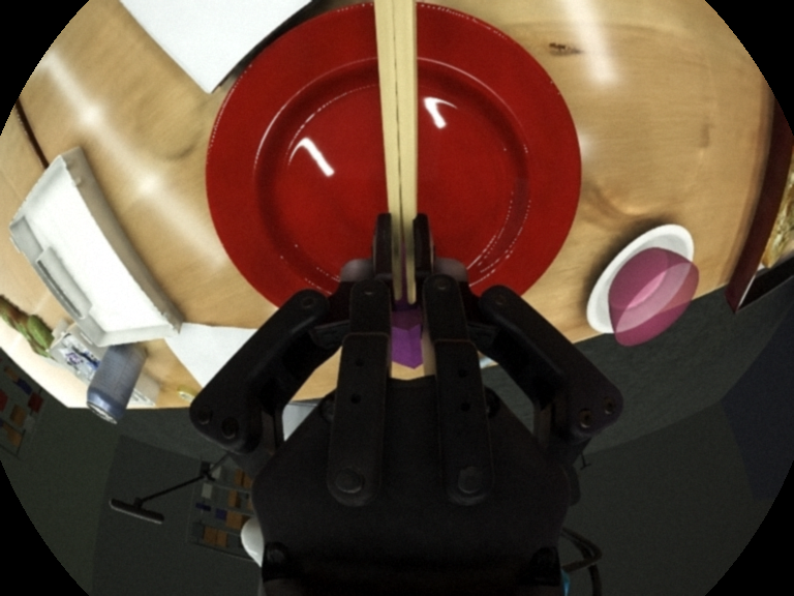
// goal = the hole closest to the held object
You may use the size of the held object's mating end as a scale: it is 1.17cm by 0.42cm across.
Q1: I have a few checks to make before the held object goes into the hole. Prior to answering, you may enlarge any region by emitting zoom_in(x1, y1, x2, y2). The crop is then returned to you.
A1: zoom_in(360, 210, 470, 320)
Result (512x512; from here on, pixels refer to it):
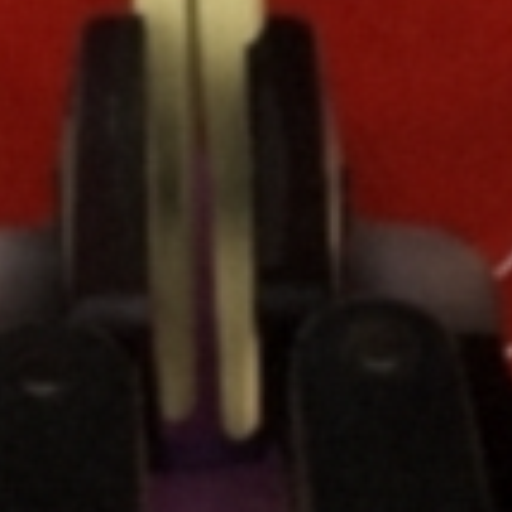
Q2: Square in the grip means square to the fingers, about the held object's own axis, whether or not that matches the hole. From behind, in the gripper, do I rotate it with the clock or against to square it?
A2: against
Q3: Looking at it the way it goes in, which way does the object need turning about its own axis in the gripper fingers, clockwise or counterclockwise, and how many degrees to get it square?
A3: 23° counterclockwise
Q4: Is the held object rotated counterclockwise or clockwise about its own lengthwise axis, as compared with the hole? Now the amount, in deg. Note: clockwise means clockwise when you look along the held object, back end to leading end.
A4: clockwise, 26°
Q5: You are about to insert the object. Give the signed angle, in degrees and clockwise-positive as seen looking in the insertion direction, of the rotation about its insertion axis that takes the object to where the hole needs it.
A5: -26°
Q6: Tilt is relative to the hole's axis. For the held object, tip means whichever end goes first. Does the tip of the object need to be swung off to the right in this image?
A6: Yes.
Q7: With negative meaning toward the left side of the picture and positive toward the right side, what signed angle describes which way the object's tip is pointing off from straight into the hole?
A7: -6°
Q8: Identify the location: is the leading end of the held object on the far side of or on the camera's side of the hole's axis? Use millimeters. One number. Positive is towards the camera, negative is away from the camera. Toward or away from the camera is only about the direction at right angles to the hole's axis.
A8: -2.0
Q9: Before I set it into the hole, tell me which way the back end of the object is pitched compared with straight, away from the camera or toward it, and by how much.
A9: Toward the camera by 2°
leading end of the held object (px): (209, 416)
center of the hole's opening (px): (210, 451)
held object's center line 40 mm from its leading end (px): (201, 124)
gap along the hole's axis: 3.7 mm
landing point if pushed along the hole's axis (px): (212, 439)
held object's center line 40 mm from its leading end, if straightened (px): (160, 123)
